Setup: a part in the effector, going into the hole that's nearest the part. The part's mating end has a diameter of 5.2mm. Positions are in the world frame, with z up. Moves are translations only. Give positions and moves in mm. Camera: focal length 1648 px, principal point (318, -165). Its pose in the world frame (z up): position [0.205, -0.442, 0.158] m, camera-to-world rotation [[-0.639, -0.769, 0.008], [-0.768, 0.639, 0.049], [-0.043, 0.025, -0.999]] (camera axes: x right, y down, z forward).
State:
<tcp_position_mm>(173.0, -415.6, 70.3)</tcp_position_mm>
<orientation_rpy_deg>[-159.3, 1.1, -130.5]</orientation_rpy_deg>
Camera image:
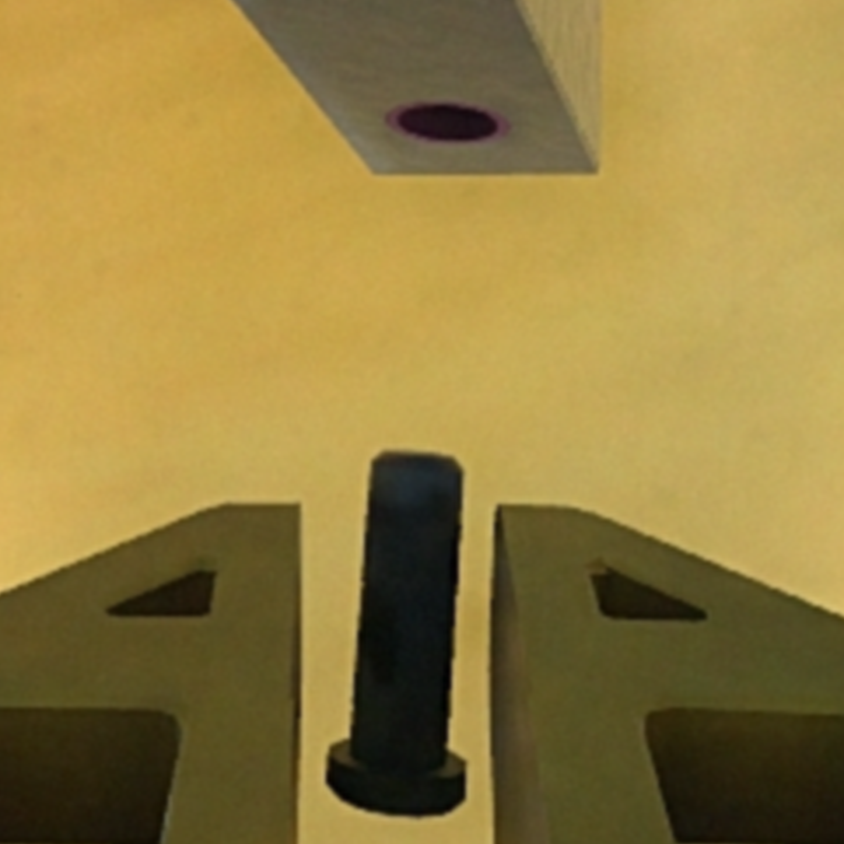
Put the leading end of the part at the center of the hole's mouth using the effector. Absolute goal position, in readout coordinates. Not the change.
(183.3, -426.9, 56.0)
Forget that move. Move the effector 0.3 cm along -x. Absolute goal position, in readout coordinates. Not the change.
(170.0, -415.6, 70.3)
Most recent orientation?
[-159.3, 1.1, -130.5]
